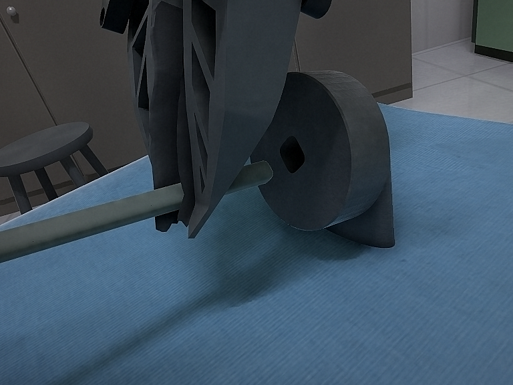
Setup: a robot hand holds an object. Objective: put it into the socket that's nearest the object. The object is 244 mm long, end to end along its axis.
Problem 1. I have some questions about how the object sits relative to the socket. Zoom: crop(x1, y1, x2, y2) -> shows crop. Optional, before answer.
crop(240, 120, 350, 230)
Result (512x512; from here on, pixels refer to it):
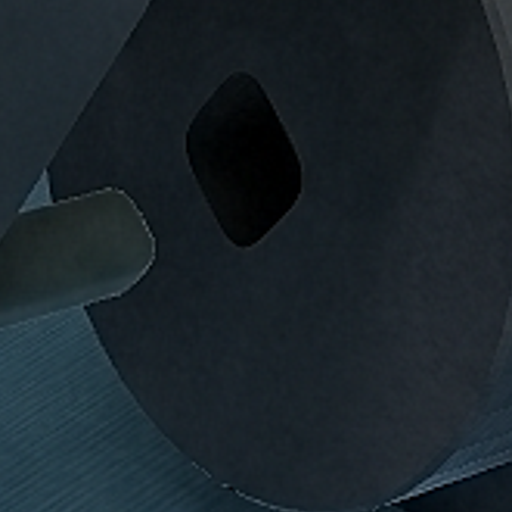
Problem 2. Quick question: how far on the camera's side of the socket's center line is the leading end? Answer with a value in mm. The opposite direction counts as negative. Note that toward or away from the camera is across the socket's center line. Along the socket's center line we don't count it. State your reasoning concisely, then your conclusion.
Leading end at [128, 237], socket at [241, 160]
Gap along the axis ≈ 13.6 mm
Pushed straight in, it lands at [268, 207]
Its miss has a component of 17.0 px nearer to the camera
Scale that way ≈ 8.09 px/mm
Offset = 17.0 / 8.09 = 2.1 mm
Answer: 2.1
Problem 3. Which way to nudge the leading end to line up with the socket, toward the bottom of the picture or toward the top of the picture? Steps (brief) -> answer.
Leading end at [128, 237], socket at [241, 160]
Gap along the axis ≈ 13.6 mm
Pushed straight in, it lands at [268, 207]
Its miss has a component of 50.7 px toward the bottom of the picture
Scale that way ≈ 12.8 px/mm
Offset = 50.7 / 12.8 = 4.0 mm
Answer: up
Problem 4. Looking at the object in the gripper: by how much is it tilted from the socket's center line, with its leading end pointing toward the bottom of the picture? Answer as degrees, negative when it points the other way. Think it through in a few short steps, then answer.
Leading end at [128, 237]
10 mm back along its center line: [18, 269]
If it were straight, that would be at [16, 261]
The difference has a component of 7.5 px toward the bottom of the picture
At about 14.16 px/mm, that's 7.5 / 14.16 = 0.5 mm
Its tail end leans asin(0.5 / 10) = 3° that way, so its leading end points toward the top of the picture
Answer: -3
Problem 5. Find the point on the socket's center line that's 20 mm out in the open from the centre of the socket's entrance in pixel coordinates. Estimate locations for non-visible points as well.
[31, 202]
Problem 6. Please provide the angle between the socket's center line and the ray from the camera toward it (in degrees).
51°
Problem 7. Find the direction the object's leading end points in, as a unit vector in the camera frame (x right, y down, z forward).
[0.80, -0.25, 0.54]
